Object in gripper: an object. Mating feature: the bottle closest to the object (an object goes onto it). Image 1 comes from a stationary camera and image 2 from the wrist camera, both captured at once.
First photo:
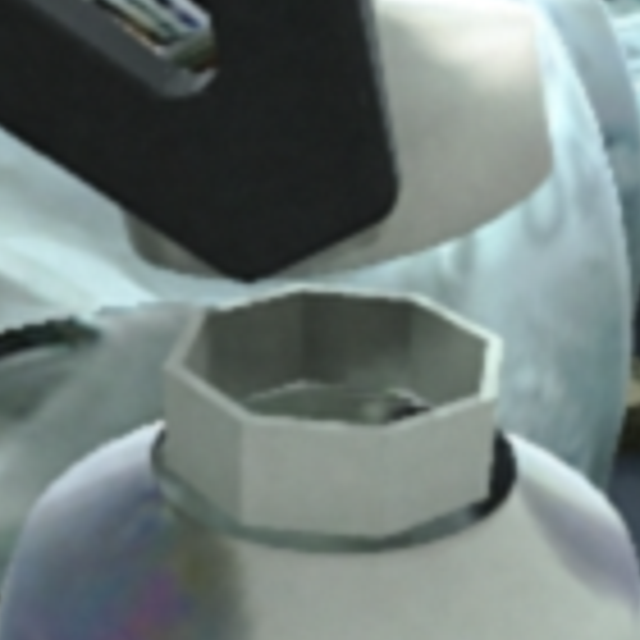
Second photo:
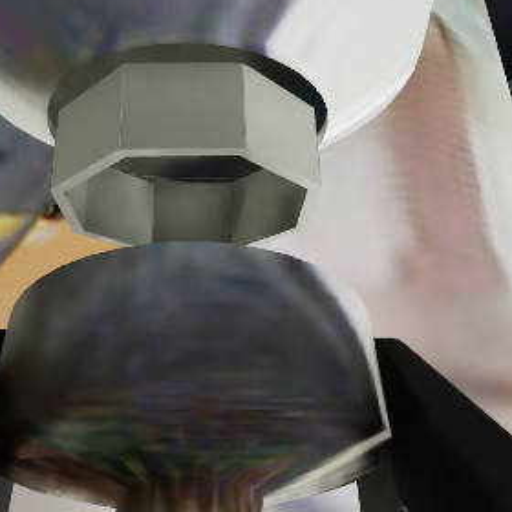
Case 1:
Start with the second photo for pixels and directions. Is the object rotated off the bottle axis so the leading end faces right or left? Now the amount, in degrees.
0 deg

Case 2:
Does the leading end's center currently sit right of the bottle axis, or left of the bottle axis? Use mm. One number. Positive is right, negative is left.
0.5

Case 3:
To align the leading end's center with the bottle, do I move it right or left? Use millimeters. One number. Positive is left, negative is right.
0.5

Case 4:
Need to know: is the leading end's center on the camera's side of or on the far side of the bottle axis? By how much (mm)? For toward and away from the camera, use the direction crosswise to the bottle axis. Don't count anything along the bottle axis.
0.0 mm

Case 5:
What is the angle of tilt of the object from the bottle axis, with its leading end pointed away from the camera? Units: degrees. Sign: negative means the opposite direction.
13
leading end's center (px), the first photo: (343, 199)
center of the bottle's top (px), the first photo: (338, 351)
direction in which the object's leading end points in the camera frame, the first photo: [0.16, 0.85, 0.50]
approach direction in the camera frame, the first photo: [-0.07, 0.85, 0.52]
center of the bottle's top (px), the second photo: (187, 211)
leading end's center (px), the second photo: (191, 335)
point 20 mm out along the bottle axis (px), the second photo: (185, 390)
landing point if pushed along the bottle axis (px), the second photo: (192, 212)
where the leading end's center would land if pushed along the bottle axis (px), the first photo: (340, 349)
